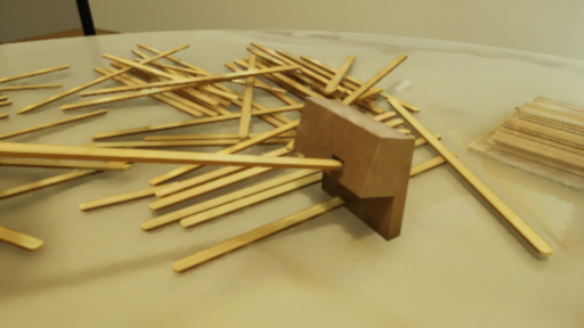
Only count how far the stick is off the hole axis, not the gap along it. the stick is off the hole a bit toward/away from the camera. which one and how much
toward, 2.2 mm
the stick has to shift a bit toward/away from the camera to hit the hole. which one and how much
away, 2.2 mm
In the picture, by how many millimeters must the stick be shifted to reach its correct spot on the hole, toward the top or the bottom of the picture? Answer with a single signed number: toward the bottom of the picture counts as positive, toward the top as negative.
-1.1 mm
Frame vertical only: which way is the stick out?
Toward the bottom
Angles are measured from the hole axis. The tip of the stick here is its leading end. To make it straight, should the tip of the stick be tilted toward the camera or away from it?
The tip should be tilted 6° away from the camera.
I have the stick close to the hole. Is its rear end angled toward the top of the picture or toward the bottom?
Top
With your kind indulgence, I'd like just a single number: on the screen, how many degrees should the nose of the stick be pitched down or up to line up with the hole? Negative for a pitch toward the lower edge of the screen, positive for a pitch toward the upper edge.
+2°
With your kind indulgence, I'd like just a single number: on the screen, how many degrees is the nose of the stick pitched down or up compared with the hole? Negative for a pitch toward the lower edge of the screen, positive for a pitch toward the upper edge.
-2°
